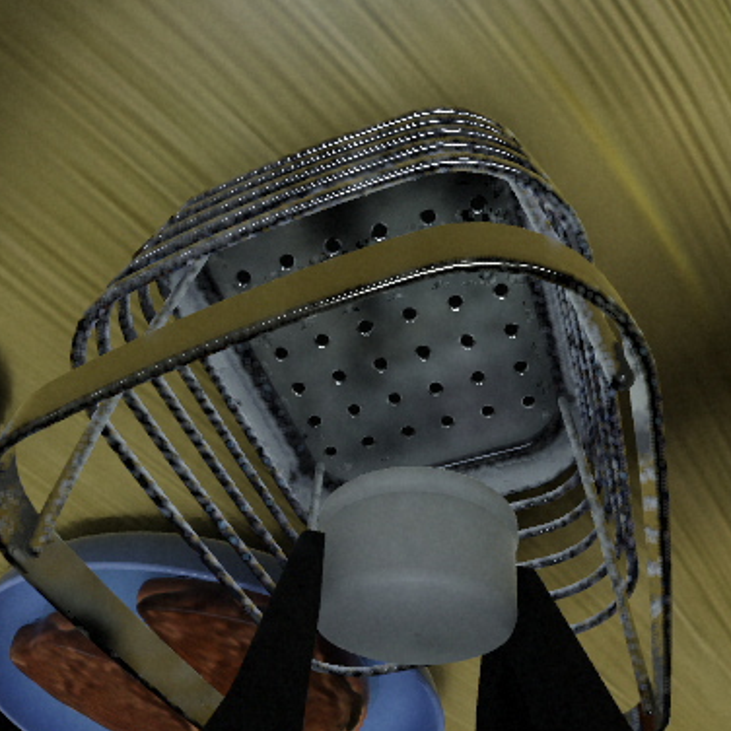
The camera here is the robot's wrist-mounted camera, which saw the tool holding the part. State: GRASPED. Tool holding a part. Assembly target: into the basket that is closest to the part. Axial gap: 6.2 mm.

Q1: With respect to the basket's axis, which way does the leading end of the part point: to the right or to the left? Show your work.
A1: Leading end at [417, 527]
10 mm back along its center line: [415, 583]
If it were straight, that would be at [419, 576]
The difference has a component of 3.4 px to the left
At about 6.71 px/mm, that's 3.4 / 6.71 = 0.5 mm
Its rear end leans asin(0.5 / 10) = 3° that way, so its leading end points to the right
So: Right

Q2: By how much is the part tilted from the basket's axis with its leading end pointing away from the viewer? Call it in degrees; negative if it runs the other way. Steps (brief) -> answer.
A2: If it were straight, the part would be seen about 46° from end-on
It's seen about 56° from end-on
Its rear end leans 56 - 46 = 10° away from the viewer, so its leading end points toward the viewer
So: -10

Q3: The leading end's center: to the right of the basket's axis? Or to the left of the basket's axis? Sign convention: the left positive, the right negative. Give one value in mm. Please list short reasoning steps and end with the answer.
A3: Leading end at [417, 527], basket at [391, 502]
Gap along the axis ≈ 6.2 mm
Pushed straight in, it lands at [417, 500]
Its miss has a component of 26.0 px to the right
Scale that way ≈ 6.05 px/mm
Offset = 26.0 / 6.05 = 4.3 mm
So: -4.3

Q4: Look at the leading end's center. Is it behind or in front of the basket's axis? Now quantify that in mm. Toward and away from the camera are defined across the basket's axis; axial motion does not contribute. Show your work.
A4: Leading end at [417, 527], basket at [391, 502]
Gap along the axis ≈ 6.2 mm
Pushed straight in, it lands at [417, 500]
Its miss has a component of 1.6 px toward the viewer
Scale that way ≈ 4.39 px/mm
Offset = 1.6 / 4.39 = 0.4 mm
So: 0.4 mm in front

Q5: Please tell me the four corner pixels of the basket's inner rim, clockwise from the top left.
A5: [41, 340], [551, 141], [634, 618], [316, 683]

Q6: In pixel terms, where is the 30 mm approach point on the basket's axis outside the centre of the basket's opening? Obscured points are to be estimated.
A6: [389, 656]

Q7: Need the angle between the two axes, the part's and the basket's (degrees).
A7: 11
